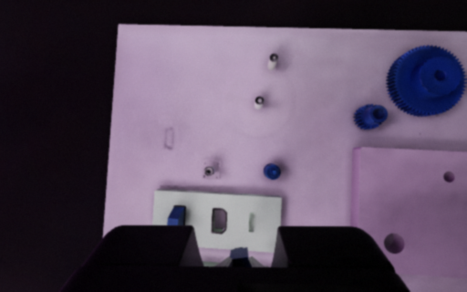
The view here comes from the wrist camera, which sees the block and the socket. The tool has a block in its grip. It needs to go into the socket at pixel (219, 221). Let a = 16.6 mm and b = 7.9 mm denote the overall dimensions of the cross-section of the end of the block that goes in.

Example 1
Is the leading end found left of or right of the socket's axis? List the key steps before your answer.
Leading end at [241, 259], socket at [219, 221]
Gap along the axis ≈ 33.9 mm
Pushed straight in, it lands at [241, 241]
Its miss has a component of 25.6 px right
Scale that way ≈ 1.11 px/mm
Offset = 25.6 / 1.11 = 23.1 mm
Answer: Right
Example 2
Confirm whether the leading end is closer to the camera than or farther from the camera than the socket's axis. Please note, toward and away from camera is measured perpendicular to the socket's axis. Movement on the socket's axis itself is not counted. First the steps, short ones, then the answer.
Leading end at [241, 259], socket at [219, 221]
Gap along the axis ≈ 33.9 mm
Pushed straight in, it lands at [241, 241]
Its miss has a component of 15.6 px farther from the camera
Scale that way ≈ 1.13 px/mm
Offset = 15.6 / 1.13 = 13.8 mm
Answer: Farther
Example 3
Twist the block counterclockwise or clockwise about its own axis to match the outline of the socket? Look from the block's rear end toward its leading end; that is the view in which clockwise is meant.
Clockwise
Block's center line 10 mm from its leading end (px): [241, 264]
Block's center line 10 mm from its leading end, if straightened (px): [241, 265]
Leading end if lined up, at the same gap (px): [214, 234]
